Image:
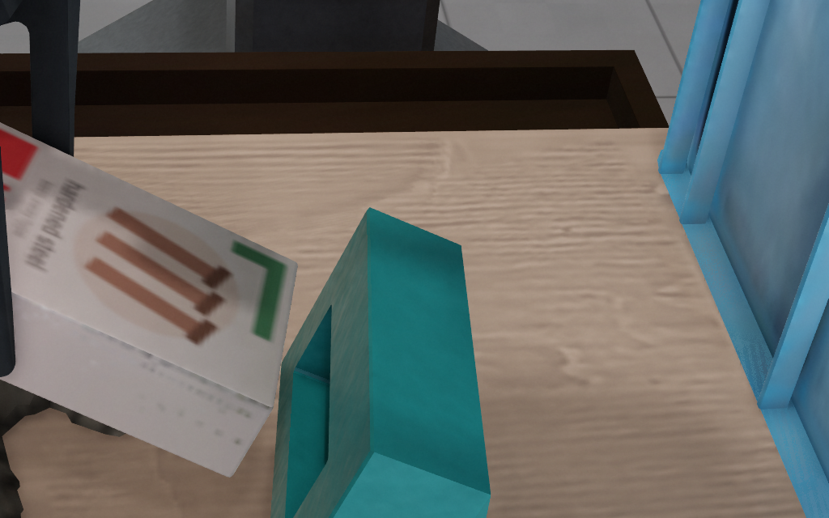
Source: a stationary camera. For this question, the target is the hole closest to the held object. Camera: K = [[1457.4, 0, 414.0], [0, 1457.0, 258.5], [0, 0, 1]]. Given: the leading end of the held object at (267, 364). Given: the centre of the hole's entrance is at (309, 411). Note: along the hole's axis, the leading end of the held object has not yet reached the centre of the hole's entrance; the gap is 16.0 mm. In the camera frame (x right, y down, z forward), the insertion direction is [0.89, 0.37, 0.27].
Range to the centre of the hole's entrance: 38.9 cm
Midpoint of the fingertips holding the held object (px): (20, 299)
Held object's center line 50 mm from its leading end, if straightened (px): (84, 295)
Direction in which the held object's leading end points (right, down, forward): [0.88, 0.41, 0.22]
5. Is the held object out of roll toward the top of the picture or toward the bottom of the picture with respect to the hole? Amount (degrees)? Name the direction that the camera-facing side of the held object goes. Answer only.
0°
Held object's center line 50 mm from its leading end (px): (87, 286)
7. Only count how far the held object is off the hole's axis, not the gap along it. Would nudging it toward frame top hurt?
Yes
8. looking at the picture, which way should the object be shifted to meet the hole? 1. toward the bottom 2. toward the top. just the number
1
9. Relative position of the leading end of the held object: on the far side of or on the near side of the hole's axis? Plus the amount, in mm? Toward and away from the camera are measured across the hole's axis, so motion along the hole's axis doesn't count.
Near side, 4.7 mm
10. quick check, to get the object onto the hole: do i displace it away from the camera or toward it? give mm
away from the camera, 4.7 mm
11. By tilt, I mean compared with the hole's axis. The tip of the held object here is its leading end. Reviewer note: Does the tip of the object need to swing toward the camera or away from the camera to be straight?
The tip needs to swing 2° away from the camera.
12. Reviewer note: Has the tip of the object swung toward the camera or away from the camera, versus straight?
The tip has swung 2° toward the camera.
